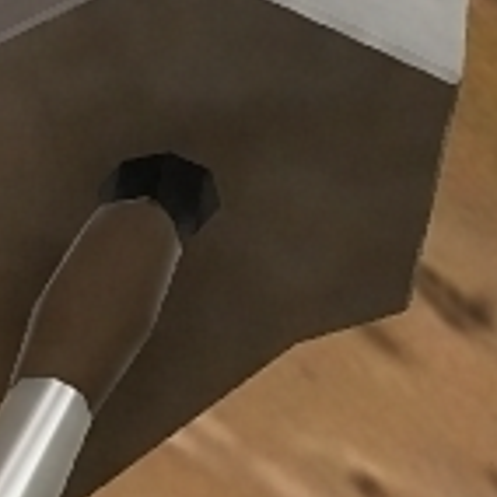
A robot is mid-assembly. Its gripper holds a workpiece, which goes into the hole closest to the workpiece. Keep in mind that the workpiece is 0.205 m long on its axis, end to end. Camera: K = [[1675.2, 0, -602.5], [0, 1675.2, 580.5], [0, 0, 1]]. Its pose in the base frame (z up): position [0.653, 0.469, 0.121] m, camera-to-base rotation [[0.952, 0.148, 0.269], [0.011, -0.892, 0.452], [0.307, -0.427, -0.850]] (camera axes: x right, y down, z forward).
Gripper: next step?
Swing the workpiece's back end 9° right, pivoting on its leading end. Shift the workpiece 2 mm to the far side. Then push it straight in.
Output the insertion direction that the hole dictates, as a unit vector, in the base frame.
[0.38, 0.93, 0.00]
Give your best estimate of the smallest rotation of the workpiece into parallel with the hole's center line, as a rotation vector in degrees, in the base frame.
[-5, 2, 8]
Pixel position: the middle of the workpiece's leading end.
[152, 195]
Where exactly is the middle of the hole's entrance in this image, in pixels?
[158, 198]
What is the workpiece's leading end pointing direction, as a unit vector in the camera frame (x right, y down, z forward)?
[0.51, -0.73, 0.45]
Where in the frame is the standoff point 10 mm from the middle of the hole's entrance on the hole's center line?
[134, 311]
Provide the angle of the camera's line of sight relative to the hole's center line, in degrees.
40°
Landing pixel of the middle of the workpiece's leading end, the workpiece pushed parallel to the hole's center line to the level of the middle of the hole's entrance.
[158, 166]
